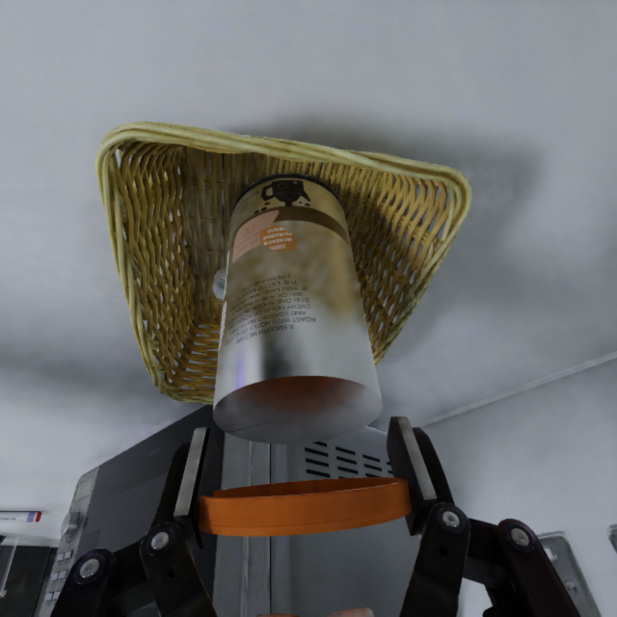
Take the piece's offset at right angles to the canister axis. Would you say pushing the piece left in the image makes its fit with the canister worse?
No

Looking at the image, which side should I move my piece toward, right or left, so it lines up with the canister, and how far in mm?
Left, 1 mm

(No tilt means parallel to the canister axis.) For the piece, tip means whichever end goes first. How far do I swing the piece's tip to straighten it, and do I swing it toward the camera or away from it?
16°, away from the camera

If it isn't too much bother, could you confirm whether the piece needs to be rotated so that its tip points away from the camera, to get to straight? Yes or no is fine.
Yes

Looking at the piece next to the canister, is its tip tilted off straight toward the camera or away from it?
Its tip is tilted off toward the camera.

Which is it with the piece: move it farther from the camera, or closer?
Move it farther from the camera, 4 mm.

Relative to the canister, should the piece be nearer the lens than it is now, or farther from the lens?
Farther

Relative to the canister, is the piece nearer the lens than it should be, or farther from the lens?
Nearer
